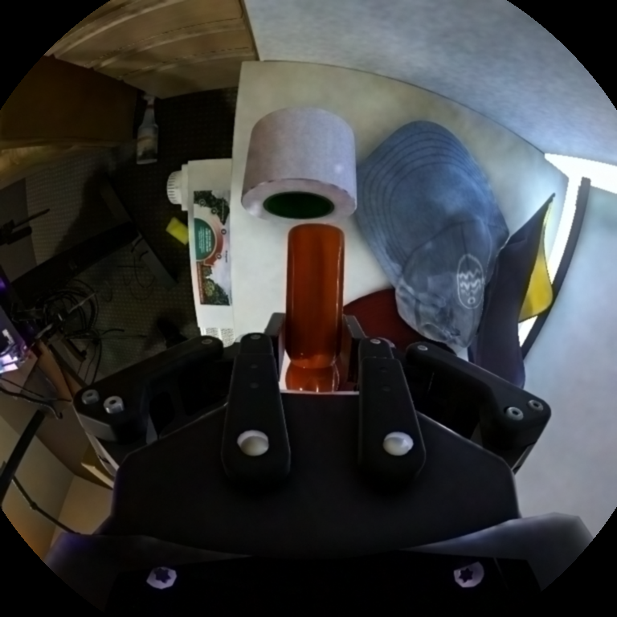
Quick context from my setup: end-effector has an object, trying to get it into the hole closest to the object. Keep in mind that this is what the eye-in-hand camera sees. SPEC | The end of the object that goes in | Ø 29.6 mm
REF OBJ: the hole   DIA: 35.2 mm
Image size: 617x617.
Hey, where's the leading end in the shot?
(316,227)
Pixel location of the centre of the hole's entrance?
(298,207)
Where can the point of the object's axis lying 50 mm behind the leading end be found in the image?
(313,323)
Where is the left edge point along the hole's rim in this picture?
(266,206)
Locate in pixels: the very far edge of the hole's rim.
(299,218)
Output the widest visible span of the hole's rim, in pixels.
64 px
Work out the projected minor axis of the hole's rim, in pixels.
25 px
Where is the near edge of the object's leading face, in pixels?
(317,221)
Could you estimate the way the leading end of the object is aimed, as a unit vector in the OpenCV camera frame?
[0.03, -0.99, -0.10]
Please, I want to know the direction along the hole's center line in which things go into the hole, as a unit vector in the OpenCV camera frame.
[0.04, -1.00, 0.01]
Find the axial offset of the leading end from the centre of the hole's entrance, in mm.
13.5 mm
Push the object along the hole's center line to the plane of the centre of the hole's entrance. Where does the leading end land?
(317,204)
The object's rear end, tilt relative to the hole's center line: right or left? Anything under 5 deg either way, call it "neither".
neither
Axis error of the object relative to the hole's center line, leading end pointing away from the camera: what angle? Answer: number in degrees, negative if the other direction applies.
-6.1
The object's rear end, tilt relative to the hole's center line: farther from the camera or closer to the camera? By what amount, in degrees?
farther, 6.1 deg
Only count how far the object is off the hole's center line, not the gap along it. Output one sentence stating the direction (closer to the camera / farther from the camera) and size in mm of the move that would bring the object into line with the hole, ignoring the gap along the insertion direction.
Move it 4.4 mm farther from the camera.
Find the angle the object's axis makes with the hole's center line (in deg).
6.1 deg
